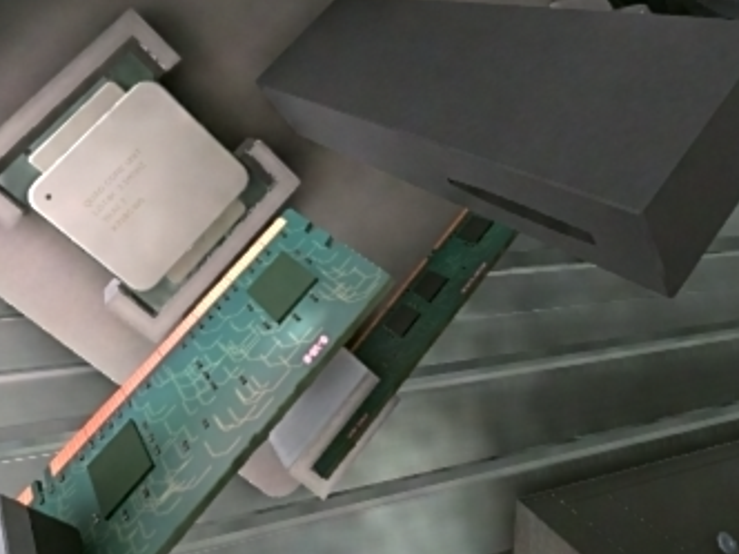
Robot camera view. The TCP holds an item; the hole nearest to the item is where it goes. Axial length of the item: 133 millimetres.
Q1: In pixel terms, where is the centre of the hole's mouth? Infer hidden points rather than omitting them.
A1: [513, 207]

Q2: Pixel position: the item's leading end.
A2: [336, 239]

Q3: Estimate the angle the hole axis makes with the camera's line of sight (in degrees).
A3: 69.7

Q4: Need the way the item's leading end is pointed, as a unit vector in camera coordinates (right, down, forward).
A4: [0.67, -0.71, 0.22]

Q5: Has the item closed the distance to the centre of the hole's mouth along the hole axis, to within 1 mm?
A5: no

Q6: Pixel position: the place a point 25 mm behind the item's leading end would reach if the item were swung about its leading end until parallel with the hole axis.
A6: [233, 358]

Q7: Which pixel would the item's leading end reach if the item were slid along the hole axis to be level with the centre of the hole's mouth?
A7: [432, 128]

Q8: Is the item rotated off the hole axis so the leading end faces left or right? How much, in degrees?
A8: 0.7 degrees right

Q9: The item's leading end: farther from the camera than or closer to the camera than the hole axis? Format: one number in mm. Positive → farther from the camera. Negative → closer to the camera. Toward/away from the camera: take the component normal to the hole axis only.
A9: -6.2

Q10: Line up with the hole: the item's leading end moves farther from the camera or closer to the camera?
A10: farther

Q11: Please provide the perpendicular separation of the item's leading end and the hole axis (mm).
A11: 20.7

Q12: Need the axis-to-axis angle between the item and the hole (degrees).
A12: 0.7
